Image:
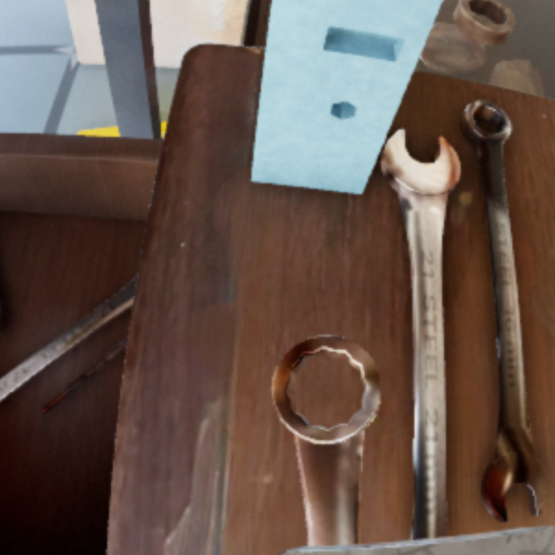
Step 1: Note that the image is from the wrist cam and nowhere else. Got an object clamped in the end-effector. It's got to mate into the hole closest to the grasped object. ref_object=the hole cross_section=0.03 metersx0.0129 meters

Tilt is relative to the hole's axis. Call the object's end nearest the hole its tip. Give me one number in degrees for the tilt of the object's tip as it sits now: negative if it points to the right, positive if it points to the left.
+4°
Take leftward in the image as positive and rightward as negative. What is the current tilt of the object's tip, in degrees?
4°
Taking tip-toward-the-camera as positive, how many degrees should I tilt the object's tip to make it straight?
-9 degrees
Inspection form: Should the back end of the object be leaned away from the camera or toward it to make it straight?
The back end should be leaned 9° toward the camera.
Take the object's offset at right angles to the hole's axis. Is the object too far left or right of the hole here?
left
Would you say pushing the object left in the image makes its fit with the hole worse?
Yes
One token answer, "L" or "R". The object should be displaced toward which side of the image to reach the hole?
R
